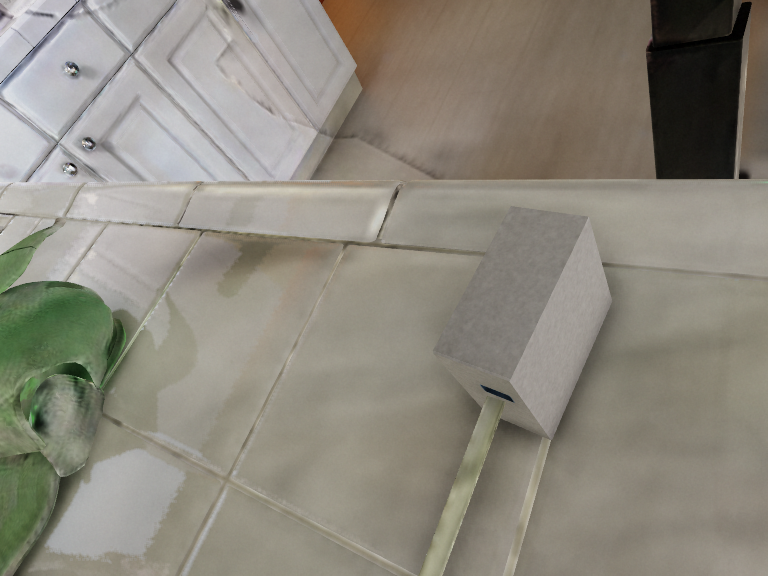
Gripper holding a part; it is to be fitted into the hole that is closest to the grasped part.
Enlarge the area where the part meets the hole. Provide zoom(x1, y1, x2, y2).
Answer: zoom(400, 340, 570, 510)
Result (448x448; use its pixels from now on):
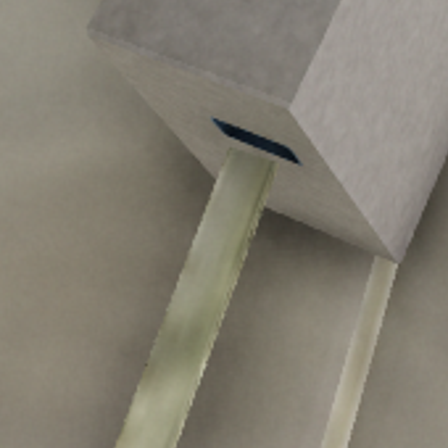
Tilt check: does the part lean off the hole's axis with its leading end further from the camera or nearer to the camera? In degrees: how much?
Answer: Nearer, 1°
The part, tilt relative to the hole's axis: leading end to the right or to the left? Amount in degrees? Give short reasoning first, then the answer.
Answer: Leading end at (254, 155)
20 mm back along its center line: (181, 349)
If it were straight, that would be at (165, 340)
The difference has a component of 18.9 px to the right
At about 10.89 px/mm, that's 18.9 / 10.89 = 1.7 mm
Its rear end leans asin(1.7 / 20) = 5° that way, so its leading end points to the left
Answer: Left, 5°
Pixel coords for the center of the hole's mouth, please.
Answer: (255, 140)
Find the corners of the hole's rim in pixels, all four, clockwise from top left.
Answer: (210, 116), (288, 147), (301, 165), (225, 135)
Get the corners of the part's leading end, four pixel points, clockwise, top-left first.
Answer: (228, 145), (277, 162), (280, 166), (232, 149)
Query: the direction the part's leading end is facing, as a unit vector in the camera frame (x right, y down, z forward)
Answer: [0.41, -0.86, 0.30]
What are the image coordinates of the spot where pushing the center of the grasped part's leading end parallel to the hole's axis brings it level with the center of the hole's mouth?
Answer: (260, 143)
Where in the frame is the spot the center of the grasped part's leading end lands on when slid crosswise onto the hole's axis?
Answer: (249, 153)
